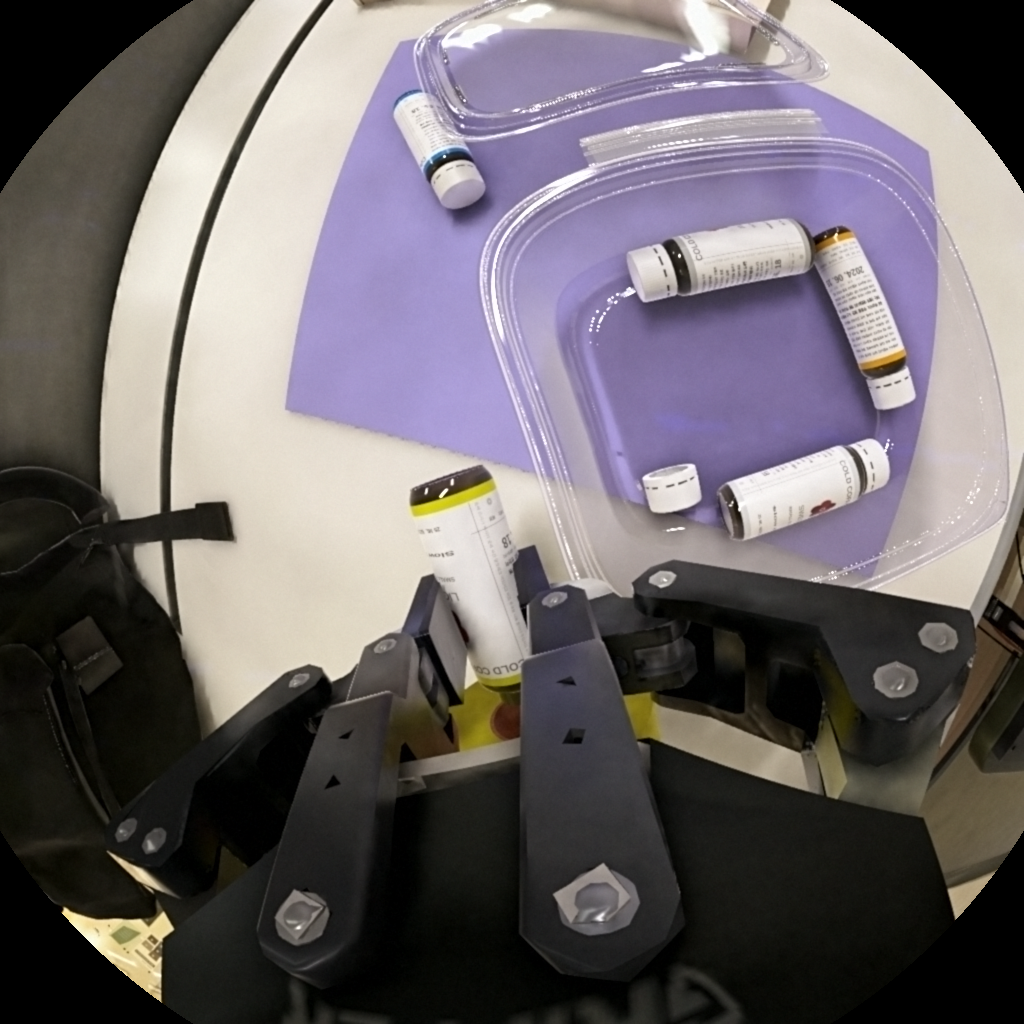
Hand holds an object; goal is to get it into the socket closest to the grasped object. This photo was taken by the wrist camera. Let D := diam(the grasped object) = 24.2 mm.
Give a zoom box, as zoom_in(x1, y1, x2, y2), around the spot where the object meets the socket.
zoom_in(300, 350, 720, 770)
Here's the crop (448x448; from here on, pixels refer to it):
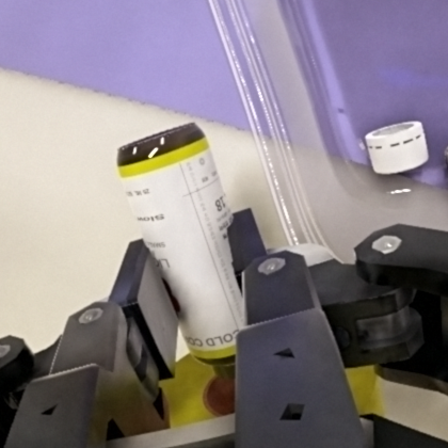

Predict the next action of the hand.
It's lined up and straight, so slide it straight in.
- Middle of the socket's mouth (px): (252,384)
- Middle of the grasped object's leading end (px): (238,361)
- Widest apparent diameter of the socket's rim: 97 px
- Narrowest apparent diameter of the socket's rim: 55 px
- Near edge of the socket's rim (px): (263,412)
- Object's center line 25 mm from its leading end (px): (211,291)
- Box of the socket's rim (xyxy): [206, 356, 300, 416]
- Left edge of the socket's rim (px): (206,399)
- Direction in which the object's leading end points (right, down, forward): [0.30, 0.94, 0.18]
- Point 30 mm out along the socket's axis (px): (223,303)
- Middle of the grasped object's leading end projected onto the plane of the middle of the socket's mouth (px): (247,386)
